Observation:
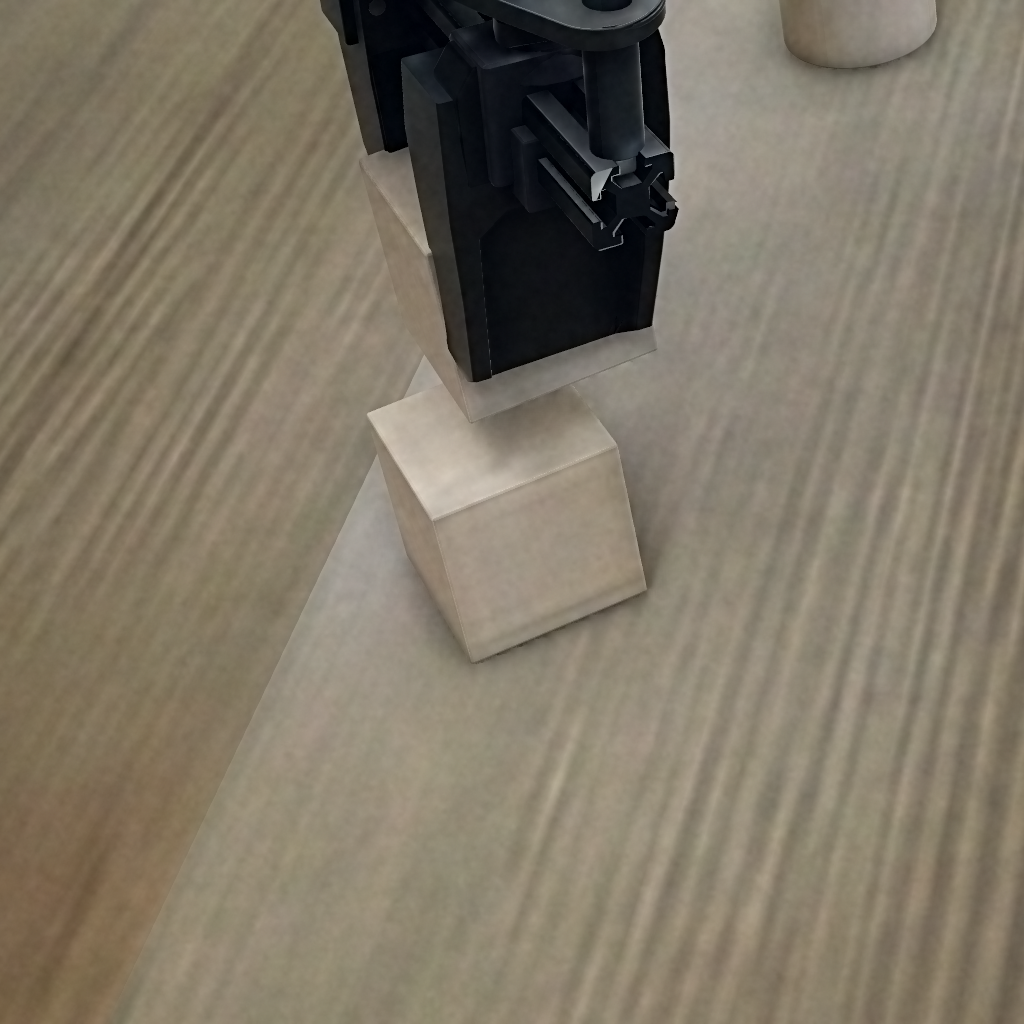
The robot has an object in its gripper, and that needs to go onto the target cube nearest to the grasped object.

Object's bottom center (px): (528, 336)
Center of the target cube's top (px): (488, 427)
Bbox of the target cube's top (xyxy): [364, 342, 619, 520]
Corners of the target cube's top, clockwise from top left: (364, 412), (541, 342), (619, 443), (430, 520)
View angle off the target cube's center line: 53°
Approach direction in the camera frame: [0.19, 0.75, 0.64]
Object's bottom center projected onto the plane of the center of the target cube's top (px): (542, 397)
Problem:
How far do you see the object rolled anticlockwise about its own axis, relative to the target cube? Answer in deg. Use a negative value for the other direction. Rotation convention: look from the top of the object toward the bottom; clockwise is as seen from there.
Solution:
-1
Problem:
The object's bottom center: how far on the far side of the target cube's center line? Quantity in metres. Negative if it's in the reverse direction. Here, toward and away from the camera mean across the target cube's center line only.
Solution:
0.0039
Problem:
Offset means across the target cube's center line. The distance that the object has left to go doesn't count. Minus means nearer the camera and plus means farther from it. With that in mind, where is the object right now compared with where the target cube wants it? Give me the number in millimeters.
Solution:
+3.9 mm
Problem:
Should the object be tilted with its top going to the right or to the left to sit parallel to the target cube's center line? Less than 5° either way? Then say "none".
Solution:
none
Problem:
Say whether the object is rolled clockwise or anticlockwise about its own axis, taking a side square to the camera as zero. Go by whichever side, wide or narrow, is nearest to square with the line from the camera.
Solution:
Anticlockwise
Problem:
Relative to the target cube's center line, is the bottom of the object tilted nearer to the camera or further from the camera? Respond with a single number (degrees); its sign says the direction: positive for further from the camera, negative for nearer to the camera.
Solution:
0
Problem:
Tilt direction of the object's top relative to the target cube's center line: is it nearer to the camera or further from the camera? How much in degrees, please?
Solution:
0°
